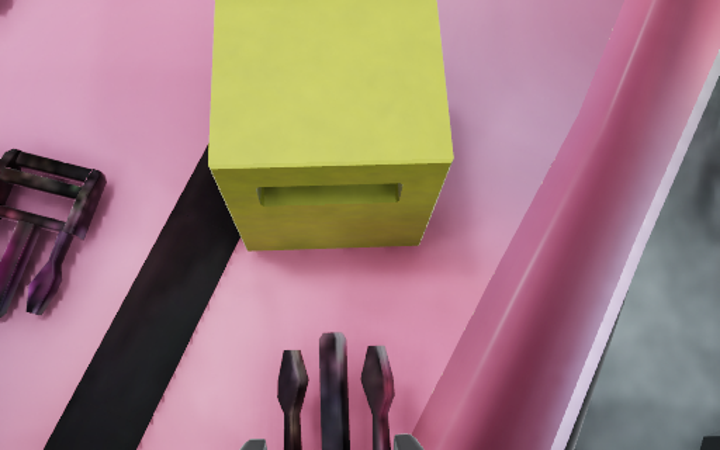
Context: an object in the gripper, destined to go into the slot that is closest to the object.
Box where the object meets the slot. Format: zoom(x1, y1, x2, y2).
zoom(110, 20, 540, 450)
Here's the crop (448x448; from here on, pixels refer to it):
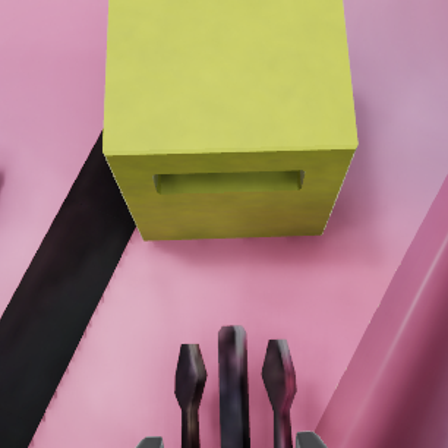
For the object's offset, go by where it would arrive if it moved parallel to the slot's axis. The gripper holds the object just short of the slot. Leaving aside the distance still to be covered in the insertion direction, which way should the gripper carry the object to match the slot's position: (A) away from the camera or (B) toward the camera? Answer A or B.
B
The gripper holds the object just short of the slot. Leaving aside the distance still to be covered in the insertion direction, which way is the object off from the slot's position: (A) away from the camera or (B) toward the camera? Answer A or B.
A
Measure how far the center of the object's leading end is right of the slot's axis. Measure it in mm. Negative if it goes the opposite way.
-0.3
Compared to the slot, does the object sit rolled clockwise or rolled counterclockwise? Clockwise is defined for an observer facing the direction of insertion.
counterclockwise
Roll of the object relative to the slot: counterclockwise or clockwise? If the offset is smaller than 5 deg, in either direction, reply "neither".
counterclockwise
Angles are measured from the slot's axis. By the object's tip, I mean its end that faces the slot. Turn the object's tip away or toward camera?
away
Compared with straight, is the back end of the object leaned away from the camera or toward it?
Away from the camera
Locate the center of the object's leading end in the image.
(231, 325)
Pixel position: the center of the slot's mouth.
(229, 182)
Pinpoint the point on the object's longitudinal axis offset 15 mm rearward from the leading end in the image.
(234, 419)
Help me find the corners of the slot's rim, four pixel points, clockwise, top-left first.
(151, 174), (305, 170), (301, 190), (157, 194)
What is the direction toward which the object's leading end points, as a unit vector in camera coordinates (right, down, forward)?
[-0.04, -0.98, 0.22]
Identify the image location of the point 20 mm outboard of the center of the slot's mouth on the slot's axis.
(233, 299)
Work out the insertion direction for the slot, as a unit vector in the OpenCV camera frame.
[-0.05, -0.94, 0.34]
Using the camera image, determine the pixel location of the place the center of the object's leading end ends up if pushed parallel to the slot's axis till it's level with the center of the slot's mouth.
(228, 199)
